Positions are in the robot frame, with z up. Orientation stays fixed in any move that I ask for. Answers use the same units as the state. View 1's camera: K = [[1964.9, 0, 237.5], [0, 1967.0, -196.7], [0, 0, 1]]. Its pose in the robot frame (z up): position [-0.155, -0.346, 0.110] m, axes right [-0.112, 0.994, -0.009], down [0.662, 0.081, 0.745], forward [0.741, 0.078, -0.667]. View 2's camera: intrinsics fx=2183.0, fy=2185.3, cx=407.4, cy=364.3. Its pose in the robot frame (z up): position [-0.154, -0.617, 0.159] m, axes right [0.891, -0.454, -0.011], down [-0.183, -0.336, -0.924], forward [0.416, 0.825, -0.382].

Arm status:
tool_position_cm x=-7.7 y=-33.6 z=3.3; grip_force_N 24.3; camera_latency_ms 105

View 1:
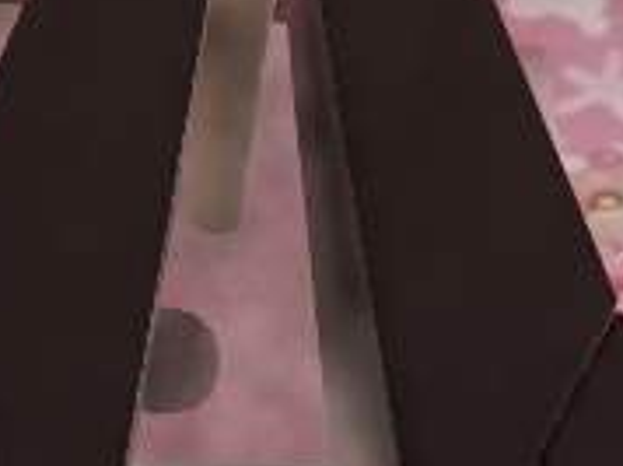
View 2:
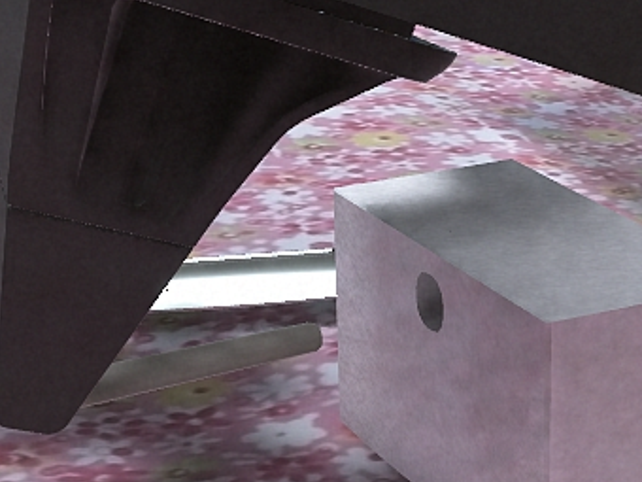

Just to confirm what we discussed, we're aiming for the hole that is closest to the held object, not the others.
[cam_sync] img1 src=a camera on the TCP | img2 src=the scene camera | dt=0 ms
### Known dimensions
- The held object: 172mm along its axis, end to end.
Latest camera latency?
105 ms
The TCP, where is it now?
x=-7.7 y=-33.6 z=3.3
